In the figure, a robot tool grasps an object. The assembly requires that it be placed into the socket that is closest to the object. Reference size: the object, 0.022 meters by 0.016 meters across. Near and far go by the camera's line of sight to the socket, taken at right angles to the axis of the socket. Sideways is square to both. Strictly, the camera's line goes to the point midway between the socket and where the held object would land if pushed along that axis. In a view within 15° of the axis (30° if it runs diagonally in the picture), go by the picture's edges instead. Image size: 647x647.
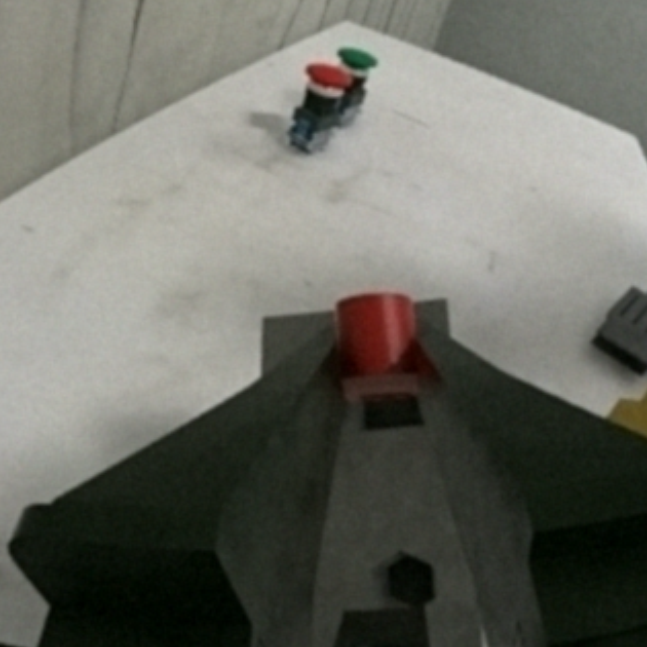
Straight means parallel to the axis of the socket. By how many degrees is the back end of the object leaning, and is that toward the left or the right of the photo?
2°, toward the right.

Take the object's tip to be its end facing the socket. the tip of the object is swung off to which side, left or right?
left

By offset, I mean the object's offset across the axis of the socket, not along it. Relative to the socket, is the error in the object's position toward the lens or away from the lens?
Away from the lens

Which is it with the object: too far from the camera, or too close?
Too far from the camera, 5.5 mm.

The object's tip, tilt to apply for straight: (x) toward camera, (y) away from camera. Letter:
x

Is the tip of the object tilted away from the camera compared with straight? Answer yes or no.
yes
